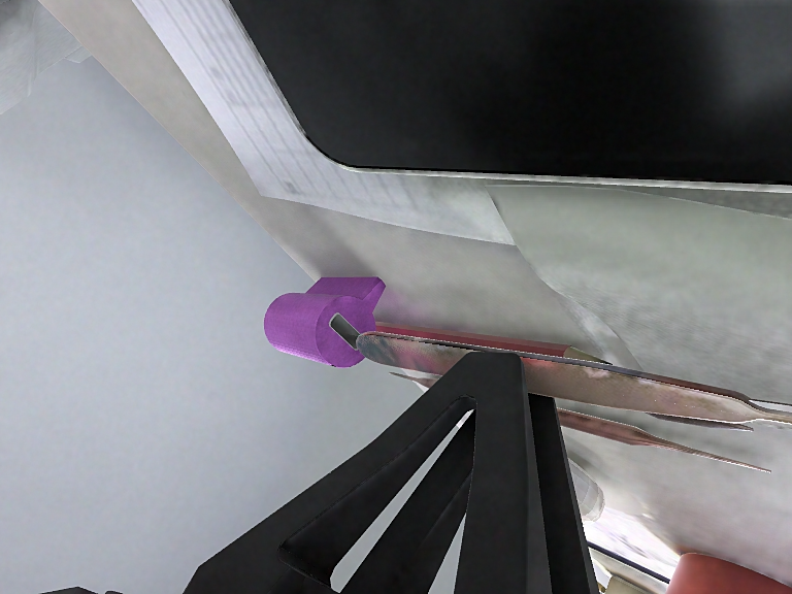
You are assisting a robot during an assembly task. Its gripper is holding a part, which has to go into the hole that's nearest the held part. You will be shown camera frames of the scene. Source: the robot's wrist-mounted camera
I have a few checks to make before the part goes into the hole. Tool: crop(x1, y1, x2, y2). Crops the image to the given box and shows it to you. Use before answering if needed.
crop(320, 250, 490, 420)
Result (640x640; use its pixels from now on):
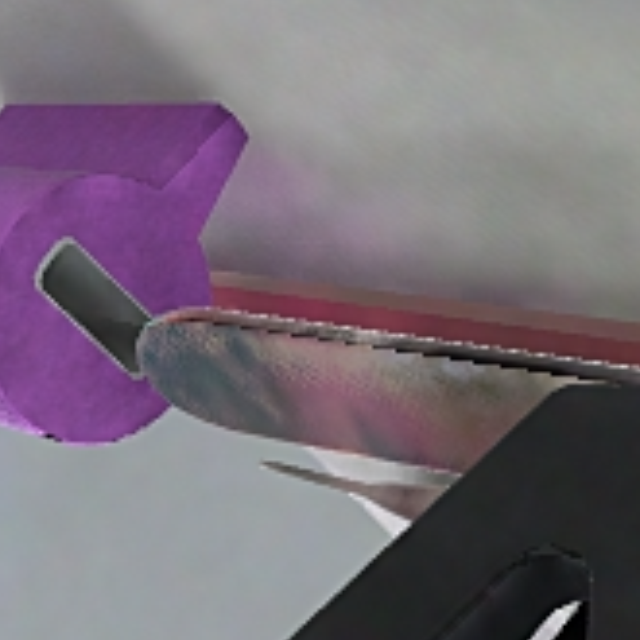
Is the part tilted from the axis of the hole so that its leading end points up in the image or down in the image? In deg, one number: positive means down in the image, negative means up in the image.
1.1
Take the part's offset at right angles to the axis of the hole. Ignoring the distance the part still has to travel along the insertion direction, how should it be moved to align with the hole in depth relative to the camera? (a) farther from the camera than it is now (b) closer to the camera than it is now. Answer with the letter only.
b
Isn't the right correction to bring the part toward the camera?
Yes
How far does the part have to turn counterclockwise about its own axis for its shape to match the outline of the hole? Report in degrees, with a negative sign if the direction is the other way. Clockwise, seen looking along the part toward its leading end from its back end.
22.6
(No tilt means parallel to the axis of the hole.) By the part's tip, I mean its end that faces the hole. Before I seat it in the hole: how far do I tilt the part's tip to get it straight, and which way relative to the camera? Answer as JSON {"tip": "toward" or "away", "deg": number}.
{"tip": "away", "deg": 6.5}
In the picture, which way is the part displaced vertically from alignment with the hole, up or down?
Down
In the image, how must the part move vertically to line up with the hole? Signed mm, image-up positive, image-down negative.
+4 mm
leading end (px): (145, 358)
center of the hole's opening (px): (103, 309)
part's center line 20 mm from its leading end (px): (302, 384)
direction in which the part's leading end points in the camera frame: [-0.71, -0.03, 0.70]
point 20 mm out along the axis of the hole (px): (234, 331)
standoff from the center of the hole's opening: 2 mm
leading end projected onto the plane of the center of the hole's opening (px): (130, 355)
